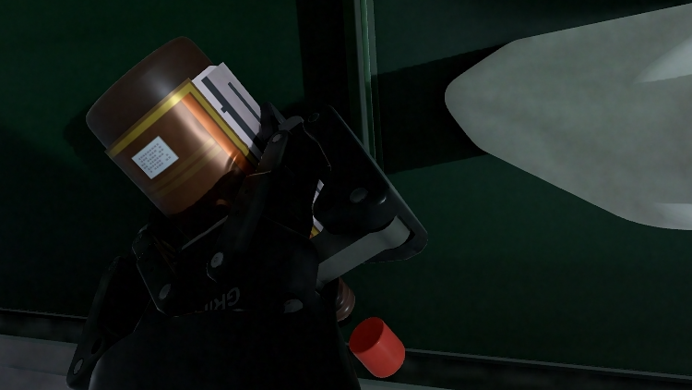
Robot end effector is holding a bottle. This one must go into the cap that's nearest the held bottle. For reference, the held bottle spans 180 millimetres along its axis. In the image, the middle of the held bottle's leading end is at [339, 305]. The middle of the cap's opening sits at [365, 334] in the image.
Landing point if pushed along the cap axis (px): [371, 341]
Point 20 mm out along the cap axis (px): [344, 310]
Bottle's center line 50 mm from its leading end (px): [289, 249]

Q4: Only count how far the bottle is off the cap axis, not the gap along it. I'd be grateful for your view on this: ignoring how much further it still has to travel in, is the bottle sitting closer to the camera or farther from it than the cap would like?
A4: closer

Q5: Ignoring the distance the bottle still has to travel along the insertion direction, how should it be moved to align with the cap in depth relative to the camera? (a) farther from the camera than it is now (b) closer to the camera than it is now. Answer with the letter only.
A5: a

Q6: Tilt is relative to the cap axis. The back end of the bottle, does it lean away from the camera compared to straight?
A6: No
